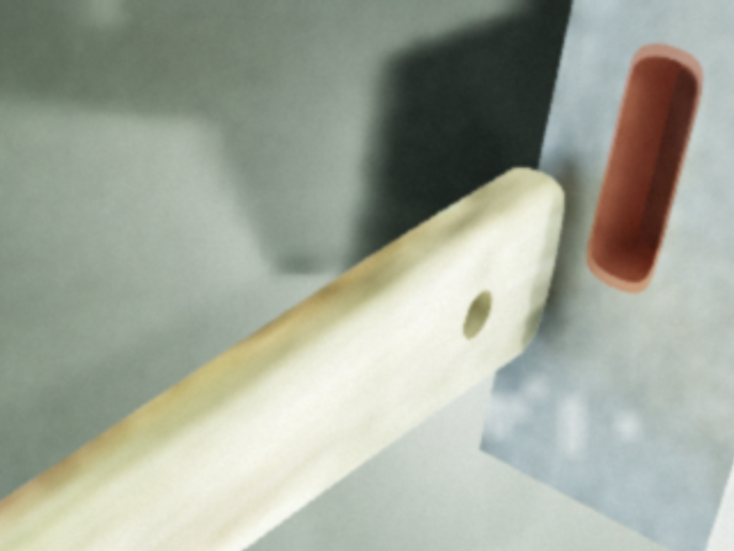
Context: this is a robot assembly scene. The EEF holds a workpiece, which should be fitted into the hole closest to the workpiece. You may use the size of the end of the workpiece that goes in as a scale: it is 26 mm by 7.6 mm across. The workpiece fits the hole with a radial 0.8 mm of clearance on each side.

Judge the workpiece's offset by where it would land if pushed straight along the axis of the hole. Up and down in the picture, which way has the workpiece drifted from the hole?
Down
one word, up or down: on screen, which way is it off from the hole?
down
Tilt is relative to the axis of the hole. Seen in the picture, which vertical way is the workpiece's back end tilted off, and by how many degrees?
Down, 8°
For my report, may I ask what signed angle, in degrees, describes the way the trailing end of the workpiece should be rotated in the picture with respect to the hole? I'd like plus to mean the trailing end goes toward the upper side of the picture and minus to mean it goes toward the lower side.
+8°
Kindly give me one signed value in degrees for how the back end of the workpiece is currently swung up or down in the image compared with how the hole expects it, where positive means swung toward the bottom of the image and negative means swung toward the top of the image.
+8°
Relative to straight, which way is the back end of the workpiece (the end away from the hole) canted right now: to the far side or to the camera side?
Camera side
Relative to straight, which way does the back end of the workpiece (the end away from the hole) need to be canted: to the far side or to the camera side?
Far side
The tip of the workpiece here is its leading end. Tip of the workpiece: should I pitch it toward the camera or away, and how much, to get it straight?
Toward, 6°
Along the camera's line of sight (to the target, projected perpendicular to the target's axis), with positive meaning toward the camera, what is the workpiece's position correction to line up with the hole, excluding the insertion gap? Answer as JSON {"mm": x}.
{"mm": 17.4}
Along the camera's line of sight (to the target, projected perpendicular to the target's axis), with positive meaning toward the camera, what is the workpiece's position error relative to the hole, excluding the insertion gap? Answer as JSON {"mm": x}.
{"mm": -17.4}
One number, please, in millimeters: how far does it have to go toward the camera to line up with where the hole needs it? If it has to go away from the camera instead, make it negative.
+17.4 mm
